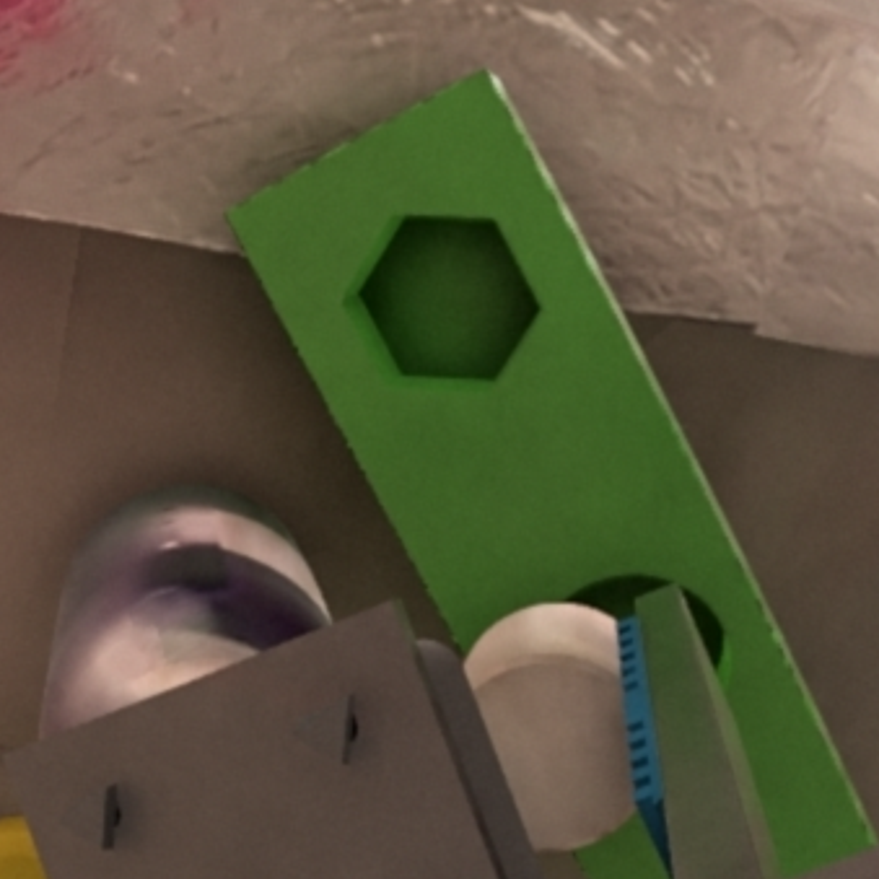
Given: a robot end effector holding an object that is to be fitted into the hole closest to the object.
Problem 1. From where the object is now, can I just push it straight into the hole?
Not yet. Move the object 0.011 m right and 0.004 m away from the camera. Then guide it straight in.
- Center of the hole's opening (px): [631, 668]
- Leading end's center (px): [556, 695]
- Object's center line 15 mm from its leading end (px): [549, 734]
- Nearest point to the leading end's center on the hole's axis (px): [631, 724]
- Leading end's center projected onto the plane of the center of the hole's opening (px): [563, 642]
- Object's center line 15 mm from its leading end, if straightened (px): [550, 737]
